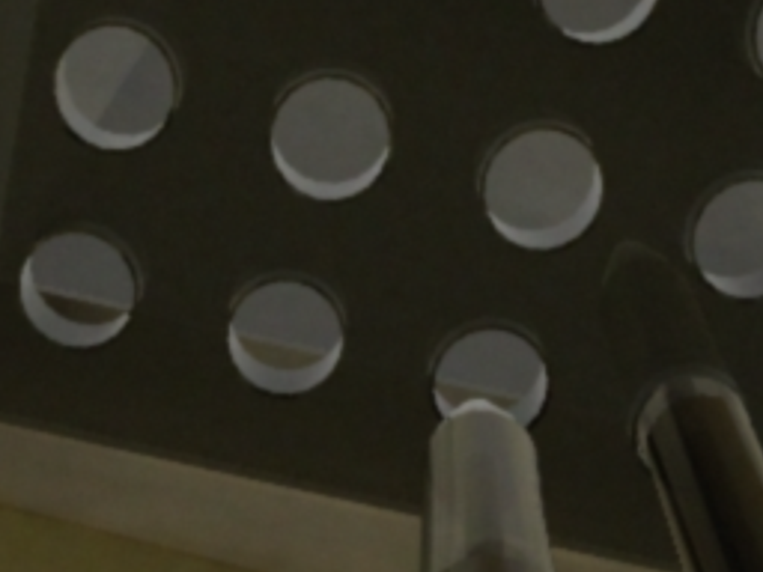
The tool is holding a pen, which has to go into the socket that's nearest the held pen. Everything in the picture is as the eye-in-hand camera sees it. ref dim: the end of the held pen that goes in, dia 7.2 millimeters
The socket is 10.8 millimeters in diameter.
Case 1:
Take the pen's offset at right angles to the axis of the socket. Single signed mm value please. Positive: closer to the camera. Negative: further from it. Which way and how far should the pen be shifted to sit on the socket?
2.1
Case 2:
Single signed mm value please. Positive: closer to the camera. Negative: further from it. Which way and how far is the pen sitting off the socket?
-2.1
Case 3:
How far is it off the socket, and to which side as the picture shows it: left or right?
1.7 mm to the left
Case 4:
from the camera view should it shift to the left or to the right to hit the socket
to the right
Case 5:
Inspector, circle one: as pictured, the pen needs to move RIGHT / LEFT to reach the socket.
Right
